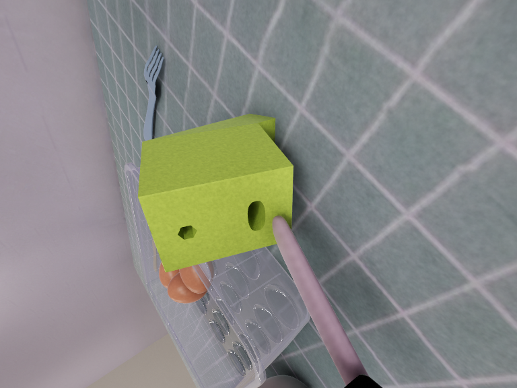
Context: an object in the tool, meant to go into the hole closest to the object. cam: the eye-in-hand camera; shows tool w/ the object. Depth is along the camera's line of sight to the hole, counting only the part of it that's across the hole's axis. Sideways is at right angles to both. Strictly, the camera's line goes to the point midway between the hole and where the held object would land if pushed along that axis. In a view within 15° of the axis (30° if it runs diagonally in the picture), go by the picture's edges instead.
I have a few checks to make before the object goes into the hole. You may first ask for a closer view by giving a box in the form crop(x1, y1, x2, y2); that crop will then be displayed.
crop(220, 170, 390, 340)
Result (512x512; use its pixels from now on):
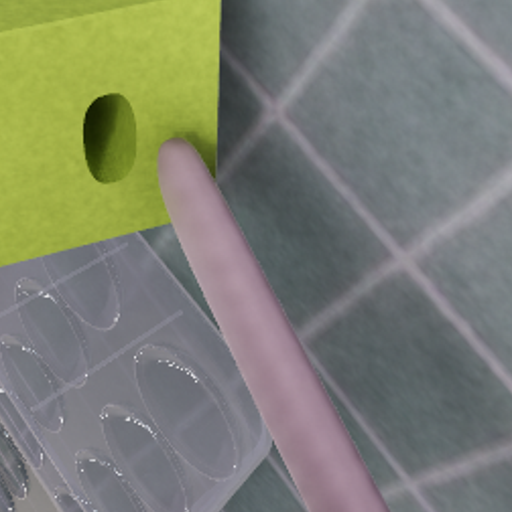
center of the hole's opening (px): (110, 140)
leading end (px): (167, 151)
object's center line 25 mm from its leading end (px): (227, 268)
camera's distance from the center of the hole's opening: 13.8 cm
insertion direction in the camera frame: [-0.29, -0.54, 0.79]
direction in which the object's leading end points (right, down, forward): [-0.29, -0.60, 0.75]
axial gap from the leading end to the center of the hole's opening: 2.0 mm
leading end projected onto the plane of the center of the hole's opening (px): (163, 144)
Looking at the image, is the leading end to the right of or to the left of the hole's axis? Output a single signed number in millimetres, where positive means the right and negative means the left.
7.4
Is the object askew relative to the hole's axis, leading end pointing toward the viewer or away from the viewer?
toward
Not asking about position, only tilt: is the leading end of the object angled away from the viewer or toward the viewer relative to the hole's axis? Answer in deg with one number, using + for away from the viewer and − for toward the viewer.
-3.4
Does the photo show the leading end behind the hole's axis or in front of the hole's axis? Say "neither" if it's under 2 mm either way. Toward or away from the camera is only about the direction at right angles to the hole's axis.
behind
